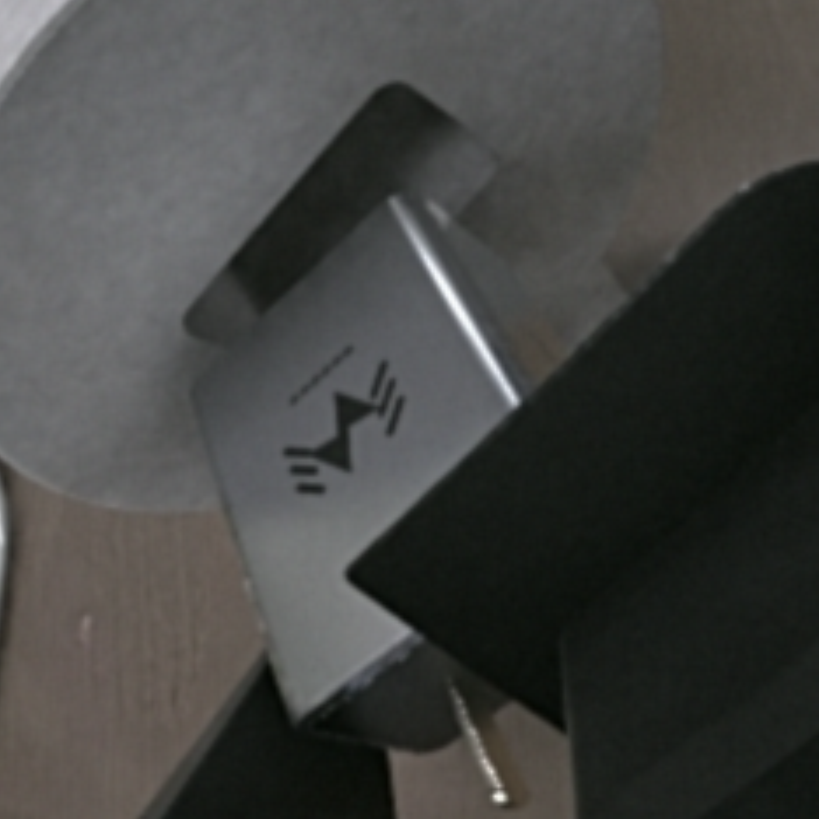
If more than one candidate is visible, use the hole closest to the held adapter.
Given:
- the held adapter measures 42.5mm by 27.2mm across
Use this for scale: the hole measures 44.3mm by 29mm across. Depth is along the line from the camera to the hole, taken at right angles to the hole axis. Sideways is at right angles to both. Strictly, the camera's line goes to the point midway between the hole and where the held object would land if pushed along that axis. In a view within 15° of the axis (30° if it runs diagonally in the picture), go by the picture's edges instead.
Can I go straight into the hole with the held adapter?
Not yet. Swing the held adapter's tail end 7° right and 9° away from the camera, pivoting on its leading end. Turn it 3° counterclockwise, as seen from its tail end. Shift the held adapter 6.7 mm right and 6.6 mm toward the camera. Then push it straight in.

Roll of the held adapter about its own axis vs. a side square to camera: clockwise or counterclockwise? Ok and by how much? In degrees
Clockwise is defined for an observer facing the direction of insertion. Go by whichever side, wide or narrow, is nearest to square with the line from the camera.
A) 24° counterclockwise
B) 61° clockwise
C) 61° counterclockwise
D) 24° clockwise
A

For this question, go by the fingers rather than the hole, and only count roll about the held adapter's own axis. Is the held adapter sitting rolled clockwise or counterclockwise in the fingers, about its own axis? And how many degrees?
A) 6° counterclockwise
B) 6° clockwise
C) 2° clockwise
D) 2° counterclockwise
B
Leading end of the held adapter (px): [352, 332]
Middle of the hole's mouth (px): [345, 240]
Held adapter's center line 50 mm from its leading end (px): [496, 636]
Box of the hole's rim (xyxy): [170, 71, 508, 377]
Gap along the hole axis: 8.3 mm
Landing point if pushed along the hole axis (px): [324, 293]
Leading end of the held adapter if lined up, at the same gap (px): [375, 278]
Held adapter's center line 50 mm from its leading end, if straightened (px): [562, 623]
